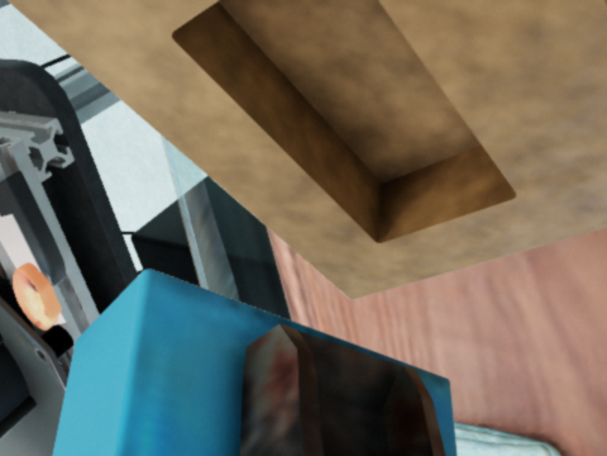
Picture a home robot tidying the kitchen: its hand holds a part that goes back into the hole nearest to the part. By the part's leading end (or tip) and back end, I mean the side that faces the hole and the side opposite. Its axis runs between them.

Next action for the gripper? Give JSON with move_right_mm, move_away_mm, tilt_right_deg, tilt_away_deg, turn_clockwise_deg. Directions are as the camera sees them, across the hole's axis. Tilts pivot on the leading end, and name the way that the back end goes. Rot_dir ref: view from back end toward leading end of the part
{"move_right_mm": 10.1, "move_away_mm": -23.4, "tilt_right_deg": -6, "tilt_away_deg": 0, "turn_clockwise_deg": 17}
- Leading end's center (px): (268, 360)
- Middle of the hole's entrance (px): (358, 122)
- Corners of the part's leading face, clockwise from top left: (146, 265), (452, 379), (350, 424), (73, 340)
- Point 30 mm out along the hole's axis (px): (343, 262)
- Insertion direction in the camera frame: [0.14, -0.85, 0.52]
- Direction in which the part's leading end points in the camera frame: [0.04, -0.86, 0.51]
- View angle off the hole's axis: 44 deg
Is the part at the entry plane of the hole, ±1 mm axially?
No
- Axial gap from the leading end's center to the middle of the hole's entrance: 36.8 mm
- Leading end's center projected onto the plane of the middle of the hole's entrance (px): (293, 200)
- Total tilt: 6 deg
